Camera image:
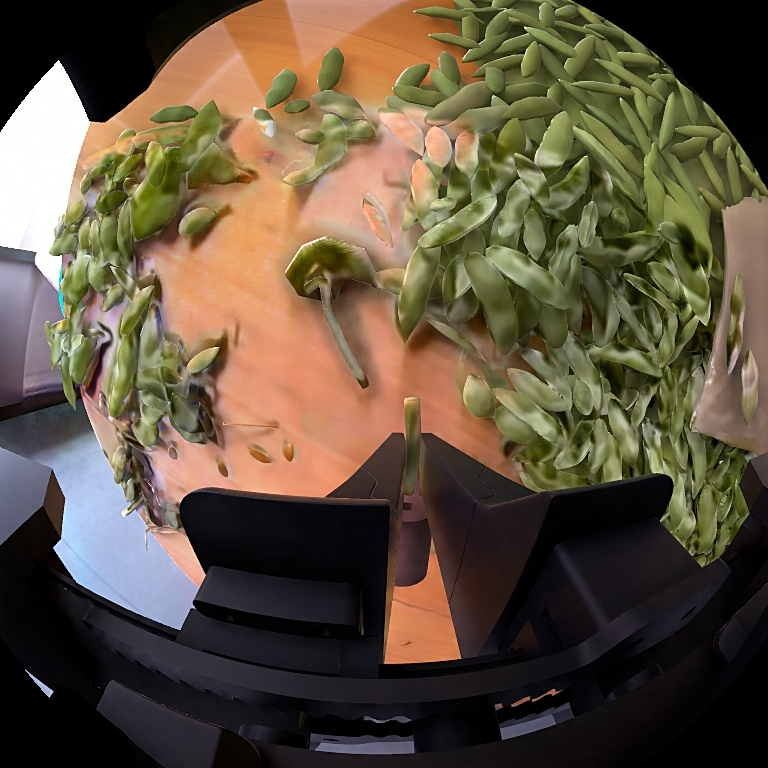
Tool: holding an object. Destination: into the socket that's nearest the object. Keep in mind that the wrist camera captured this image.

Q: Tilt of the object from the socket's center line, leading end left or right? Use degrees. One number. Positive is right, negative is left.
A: 1
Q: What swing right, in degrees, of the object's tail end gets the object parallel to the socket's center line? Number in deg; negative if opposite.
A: 1
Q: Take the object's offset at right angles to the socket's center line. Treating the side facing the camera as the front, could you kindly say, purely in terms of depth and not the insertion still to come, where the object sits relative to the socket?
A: In front of it
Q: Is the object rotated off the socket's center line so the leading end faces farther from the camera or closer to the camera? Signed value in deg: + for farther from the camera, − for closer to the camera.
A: 1
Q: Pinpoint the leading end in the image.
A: (408, 492)
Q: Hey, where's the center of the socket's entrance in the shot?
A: (406, 506)
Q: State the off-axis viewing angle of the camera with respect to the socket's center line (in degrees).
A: 60
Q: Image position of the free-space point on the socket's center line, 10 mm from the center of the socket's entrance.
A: (407, 483)
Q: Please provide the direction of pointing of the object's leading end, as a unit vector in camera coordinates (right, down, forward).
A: [-0.02, 0.99, 0.16]
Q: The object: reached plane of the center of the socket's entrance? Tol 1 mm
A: No
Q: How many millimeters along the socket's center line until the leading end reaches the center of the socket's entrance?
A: 8.4 mm
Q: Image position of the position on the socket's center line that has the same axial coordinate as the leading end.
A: (407, 487)
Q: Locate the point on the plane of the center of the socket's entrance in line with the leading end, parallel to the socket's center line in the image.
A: (406, 512)
